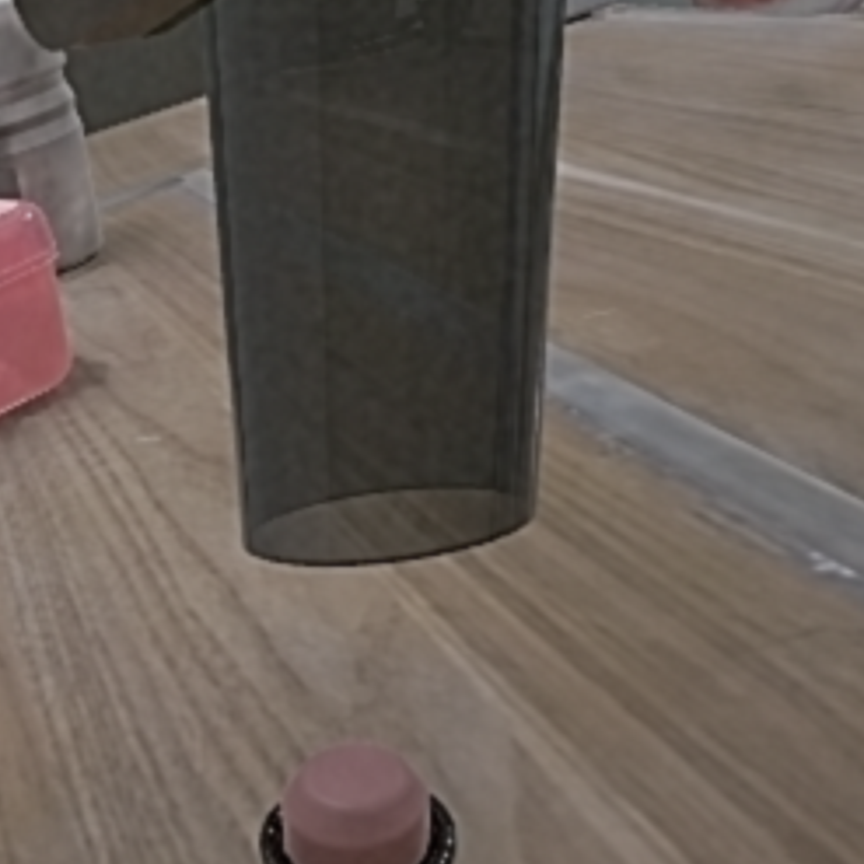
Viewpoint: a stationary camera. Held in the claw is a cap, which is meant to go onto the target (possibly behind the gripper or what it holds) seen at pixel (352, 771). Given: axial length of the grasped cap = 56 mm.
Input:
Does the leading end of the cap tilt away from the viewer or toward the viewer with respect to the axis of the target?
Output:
Toward

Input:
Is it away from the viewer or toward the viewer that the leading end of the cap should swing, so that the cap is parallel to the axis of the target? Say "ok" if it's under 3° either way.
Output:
Away
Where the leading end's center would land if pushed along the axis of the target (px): (385, 750)

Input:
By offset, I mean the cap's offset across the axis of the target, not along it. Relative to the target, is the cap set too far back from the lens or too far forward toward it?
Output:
Too far back from the lens, 2.4 mm.

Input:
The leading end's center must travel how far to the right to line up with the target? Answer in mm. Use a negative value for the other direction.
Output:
-2.6

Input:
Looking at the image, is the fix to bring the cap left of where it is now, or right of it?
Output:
The fix is to bring it left.
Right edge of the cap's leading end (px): (536, 506)
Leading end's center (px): (382, 524)
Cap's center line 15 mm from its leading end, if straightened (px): (379, 282)
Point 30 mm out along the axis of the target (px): (336, 392)
